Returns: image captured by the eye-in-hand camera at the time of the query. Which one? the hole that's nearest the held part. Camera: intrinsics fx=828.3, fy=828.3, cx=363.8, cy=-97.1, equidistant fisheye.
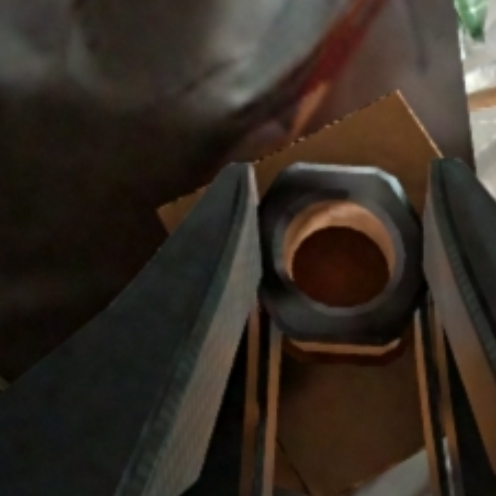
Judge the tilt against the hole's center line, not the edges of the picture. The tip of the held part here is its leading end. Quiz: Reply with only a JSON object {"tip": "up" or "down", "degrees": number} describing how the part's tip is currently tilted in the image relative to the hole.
{"tip": "up", "degrees": 3}
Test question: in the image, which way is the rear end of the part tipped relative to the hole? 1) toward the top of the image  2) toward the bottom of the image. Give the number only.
2
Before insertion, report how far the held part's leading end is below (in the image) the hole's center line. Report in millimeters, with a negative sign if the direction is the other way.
-0.4
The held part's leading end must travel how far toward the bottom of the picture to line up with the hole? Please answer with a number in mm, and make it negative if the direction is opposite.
0.4
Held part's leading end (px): (340, 274)
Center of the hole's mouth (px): (341, 279)
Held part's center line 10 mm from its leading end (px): (339, 260)
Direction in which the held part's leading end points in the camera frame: [-0.01, 0.58, 0.82]
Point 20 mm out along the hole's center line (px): (339, 240)
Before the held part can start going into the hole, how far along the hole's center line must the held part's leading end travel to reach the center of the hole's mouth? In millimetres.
Hard to tell from nearly end-on: probably 0 to 11 mm. A look from the side would help.
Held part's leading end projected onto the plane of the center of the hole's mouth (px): (340, 276)
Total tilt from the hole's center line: 3°
